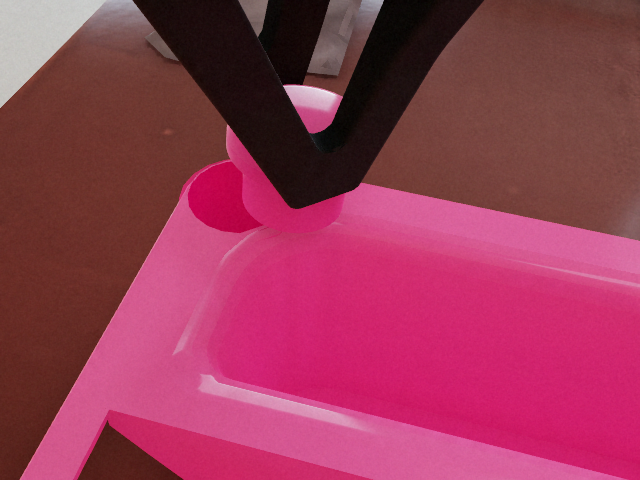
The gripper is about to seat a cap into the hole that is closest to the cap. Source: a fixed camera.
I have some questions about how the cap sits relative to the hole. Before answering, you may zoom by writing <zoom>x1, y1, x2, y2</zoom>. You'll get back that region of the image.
<zoom>40, 0, 430, 390</zoom>
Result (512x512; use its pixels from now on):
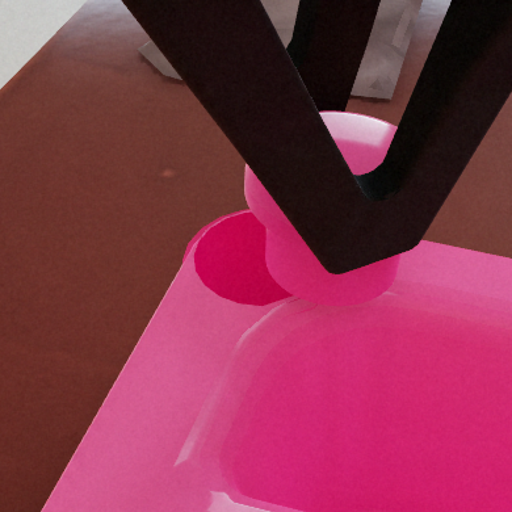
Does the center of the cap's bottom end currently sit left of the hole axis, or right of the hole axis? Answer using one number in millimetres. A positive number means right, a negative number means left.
+11.5
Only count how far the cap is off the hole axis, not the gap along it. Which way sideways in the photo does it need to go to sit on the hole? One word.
left
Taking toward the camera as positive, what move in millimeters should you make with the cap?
-5.9 mm
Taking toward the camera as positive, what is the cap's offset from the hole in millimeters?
5.9 mm
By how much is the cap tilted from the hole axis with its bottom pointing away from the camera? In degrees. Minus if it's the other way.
-2.0
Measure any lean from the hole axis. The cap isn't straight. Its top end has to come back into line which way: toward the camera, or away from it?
toward
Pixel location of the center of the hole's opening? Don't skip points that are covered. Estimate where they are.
[263, 256]
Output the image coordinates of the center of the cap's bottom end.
[332, 259]
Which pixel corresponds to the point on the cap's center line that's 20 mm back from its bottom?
[344, 160]
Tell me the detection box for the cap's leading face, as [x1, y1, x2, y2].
[265, 218, 398, 305]
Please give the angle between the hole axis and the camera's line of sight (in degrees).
46.9 degrees
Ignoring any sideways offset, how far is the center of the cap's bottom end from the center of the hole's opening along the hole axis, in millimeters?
4.7 mm
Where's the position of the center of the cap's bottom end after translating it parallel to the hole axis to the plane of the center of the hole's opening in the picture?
[331, 280]
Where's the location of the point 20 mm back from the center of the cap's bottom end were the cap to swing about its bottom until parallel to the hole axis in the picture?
[335, 162]
